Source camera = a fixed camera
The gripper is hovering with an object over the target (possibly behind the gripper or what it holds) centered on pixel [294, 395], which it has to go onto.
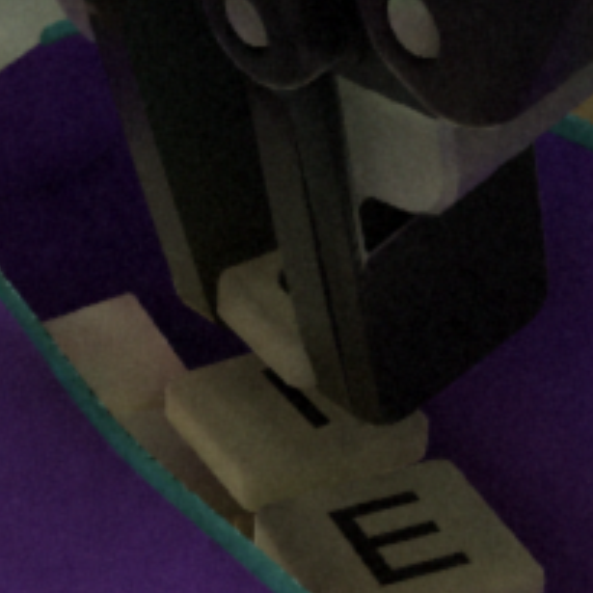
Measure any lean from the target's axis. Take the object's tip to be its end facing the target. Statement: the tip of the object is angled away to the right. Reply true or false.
false

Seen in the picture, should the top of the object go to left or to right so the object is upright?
left

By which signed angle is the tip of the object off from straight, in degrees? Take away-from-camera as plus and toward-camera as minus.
-2°

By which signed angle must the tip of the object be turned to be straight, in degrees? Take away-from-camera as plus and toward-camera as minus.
+2°

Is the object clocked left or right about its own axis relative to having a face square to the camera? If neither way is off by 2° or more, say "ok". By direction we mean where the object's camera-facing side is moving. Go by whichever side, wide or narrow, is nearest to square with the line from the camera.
Right

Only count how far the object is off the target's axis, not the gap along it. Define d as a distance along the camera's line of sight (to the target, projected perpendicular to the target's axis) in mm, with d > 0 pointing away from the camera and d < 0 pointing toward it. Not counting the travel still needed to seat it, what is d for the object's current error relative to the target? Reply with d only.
4.2

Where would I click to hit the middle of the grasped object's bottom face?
(335, 322)

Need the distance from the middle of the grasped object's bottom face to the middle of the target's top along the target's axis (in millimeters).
5.3

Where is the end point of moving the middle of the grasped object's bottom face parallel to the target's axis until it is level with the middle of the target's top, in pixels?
(332, 370)

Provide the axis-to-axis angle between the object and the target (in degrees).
3
